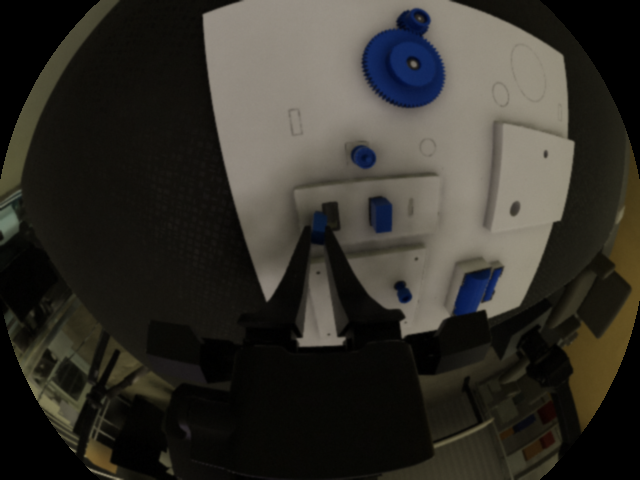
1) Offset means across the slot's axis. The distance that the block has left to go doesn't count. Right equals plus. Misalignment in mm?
-11 mm
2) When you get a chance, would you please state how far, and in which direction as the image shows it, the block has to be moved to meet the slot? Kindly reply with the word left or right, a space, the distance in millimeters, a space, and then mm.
right 11 mm
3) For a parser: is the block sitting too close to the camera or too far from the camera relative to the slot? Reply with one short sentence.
It is too far from the camera.
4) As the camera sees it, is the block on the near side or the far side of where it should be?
the far side
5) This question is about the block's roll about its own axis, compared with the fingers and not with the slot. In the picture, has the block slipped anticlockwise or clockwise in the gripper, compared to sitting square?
clockwise
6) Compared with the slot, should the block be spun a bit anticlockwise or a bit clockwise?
anticlockwise
